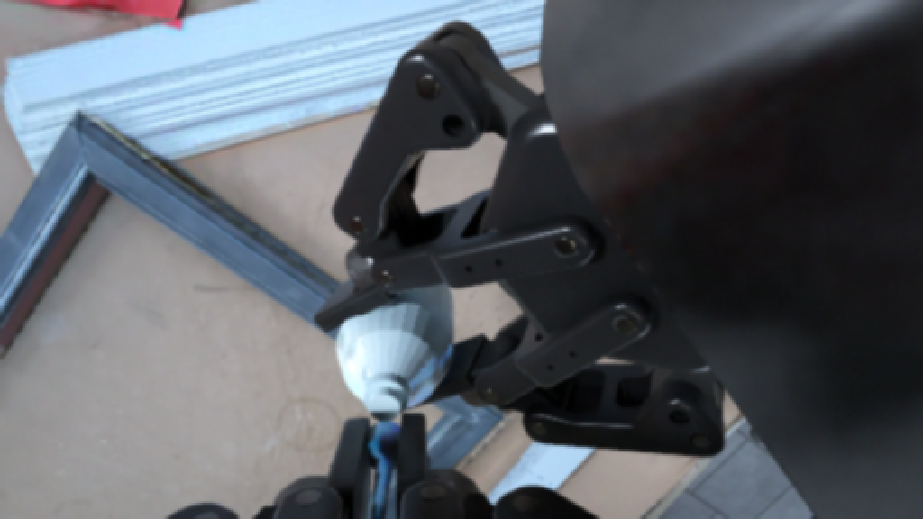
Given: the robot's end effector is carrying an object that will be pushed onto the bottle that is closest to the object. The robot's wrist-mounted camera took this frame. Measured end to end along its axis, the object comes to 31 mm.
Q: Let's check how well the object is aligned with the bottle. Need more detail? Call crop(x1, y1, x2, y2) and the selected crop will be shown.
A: crop(260, 299, 480, 519)
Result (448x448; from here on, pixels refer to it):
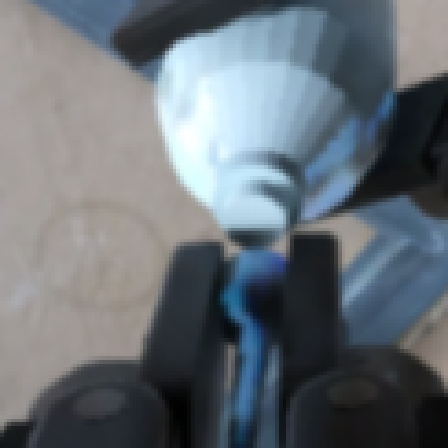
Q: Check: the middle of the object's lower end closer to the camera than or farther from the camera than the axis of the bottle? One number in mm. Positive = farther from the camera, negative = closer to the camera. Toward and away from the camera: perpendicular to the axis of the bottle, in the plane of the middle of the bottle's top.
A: 9.0
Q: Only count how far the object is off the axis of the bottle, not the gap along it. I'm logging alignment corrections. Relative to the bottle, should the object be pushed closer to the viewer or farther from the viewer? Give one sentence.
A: It should be pushed closer to the viewer.
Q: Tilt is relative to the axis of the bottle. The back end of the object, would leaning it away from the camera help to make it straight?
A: Yes
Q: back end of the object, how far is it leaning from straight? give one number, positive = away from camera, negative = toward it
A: -4°
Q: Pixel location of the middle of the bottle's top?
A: [254, 222]
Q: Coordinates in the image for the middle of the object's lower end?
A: [257, 290]
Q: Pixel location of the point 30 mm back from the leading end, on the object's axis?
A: [237, 443]
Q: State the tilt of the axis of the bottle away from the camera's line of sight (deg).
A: 35°
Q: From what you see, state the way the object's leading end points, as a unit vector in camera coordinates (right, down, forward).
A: [-0.05, -0.27, 0.96]
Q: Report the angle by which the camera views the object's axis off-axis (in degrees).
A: 34°
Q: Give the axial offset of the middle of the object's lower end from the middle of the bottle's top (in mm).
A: 2.8 mm
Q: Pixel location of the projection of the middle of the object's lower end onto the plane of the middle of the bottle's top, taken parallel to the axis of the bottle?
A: [259, 277]
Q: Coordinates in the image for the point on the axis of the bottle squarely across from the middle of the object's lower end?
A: [253, 234]
